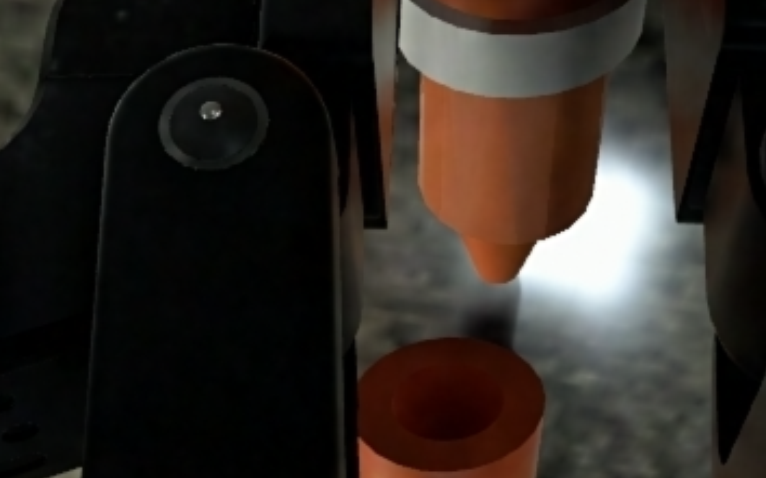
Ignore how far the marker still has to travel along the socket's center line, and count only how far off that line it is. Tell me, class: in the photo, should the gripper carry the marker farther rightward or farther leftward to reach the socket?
It should carry it farther leftward.
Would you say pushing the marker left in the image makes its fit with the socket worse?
No
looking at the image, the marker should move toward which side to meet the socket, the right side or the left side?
the left side
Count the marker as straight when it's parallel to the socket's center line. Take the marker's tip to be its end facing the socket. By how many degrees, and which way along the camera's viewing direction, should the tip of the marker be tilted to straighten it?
8.0° toward the camera
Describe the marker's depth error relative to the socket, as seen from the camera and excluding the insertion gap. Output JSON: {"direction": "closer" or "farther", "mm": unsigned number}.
{"direction": "farther", "mm": 2.8}
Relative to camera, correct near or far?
Near
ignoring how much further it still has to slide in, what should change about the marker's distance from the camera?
make it closer
